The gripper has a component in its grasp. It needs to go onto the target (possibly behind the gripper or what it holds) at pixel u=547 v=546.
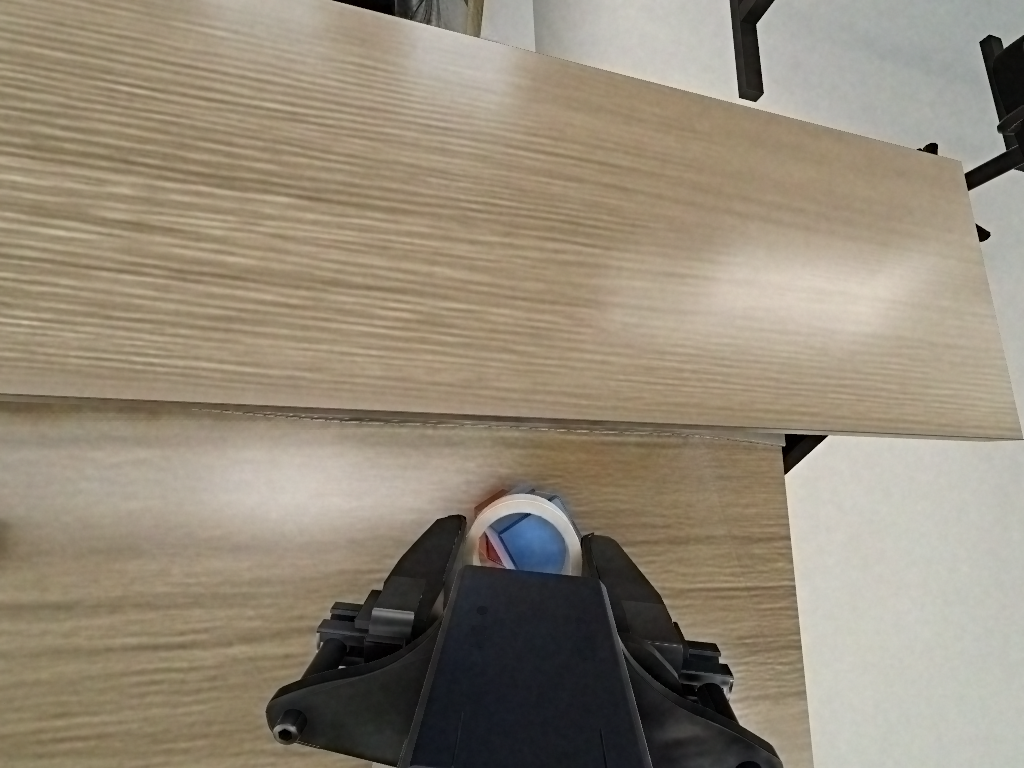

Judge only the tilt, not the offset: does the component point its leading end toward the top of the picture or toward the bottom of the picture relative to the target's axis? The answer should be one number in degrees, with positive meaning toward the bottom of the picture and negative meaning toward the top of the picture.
-5
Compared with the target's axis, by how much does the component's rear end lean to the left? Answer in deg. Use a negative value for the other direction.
14
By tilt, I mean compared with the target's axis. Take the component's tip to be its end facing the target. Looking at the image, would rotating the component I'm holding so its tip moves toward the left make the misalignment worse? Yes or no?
No
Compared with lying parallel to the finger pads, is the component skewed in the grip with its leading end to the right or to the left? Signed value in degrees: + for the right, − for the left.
0
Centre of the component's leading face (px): (522, 549)
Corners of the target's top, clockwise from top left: (495, 534), (558, 492), (596, 558), (534, 604)
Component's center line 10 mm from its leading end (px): (522, 558)
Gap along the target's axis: 6.3 mm
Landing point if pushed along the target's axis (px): (518, 546)
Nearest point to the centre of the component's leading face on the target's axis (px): (552, 549)
